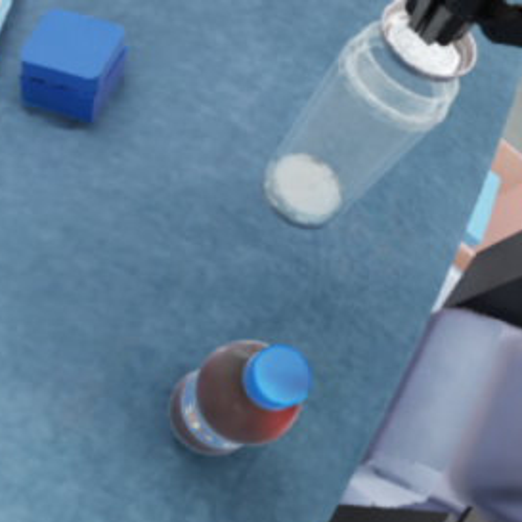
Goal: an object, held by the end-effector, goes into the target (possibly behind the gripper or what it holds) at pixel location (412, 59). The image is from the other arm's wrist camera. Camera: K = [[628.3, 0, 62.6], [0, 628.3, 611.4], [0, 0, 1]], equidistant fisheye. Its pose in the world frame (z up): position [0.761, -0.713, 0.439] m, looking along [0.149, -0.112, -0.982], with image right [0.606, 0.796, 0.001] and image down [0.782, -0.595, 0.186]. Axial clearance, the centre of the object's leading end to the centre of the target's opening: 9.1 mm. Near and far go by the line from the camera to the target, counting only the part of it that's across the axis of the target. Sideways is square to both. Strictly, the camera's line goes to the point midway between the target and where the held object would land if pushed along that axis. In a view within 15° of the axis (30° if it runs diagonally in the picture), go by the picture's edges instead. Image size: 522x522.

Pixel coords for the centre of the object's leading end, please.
(421, 48)
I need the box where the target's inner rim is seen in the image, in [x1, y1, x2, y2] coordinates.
[368, 23, 454, 97]
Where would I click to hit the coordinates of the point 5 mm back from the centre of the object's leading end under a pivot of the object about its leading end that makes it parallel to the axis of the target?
(426, 43)
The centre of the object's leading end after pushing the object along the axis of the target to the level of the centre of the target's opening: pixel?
(414, 57)
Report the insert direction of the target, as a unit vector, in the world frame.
[0.00, 0.00, -1.00]
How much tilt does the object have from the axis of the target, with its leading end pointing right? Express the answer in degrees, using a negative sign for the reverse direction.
4.4
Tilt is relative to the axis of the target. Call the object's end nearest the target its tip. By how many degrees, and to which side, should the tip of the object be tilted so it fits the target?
4.4° to the left
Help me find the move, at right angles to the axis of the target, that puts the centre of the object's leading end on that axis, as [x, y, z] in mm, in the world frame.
[1.0, -2.5, 0.0]
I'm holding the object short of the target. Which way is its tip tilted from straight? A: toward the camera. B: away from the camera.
B
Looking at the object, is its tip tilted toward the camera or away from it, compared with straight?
away
